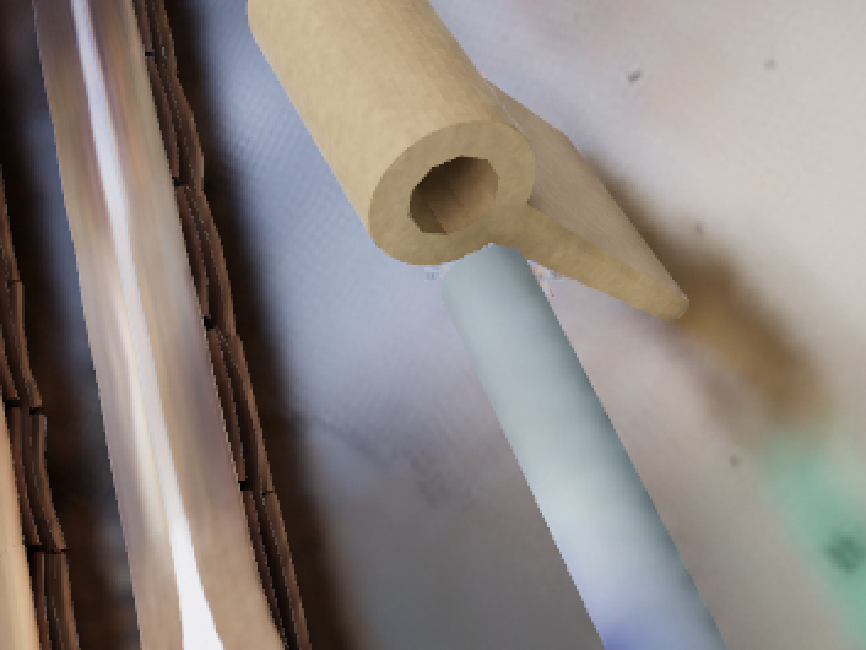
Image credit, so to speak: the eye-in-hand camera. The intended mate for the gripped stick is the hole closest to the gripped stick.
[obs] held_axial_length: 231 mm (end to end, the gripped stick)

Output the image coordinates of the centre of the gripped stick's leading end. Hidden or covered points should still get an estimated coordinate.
[484, 279]
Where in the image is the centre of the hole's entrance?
[454, 196]
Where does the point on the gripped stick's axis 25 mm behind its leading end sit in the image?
[553, 418]
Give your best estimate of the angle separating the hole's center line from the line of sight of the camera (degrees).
47.6
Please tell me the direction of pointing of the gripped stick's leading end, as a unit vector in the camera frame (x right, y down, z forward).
[-0.39, -0.78, 0.49]
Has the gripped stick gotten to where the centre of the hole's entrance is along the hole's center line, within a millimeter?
no
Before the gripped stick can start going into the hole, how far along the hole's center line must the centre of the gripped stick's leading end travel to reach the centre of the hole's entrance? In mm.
9.0 mm
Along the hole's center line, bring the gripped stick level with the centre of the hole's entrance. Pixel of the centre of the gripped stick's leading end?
[457, 236]
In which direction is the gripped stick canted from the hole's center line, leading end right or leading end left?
right
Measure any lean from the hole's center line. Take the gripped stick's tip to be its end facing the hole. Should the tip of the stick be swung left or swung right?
It should be swung left.
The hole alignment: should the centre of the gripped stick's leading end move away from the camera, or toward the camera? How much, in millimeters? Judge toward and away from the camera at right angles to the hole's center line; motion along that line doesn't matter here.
7.3 mm toward
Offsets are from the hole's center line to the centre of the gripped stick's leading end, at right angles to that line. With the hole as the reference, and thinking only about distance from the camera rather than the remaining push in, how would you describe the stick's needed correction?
Closer to the camera
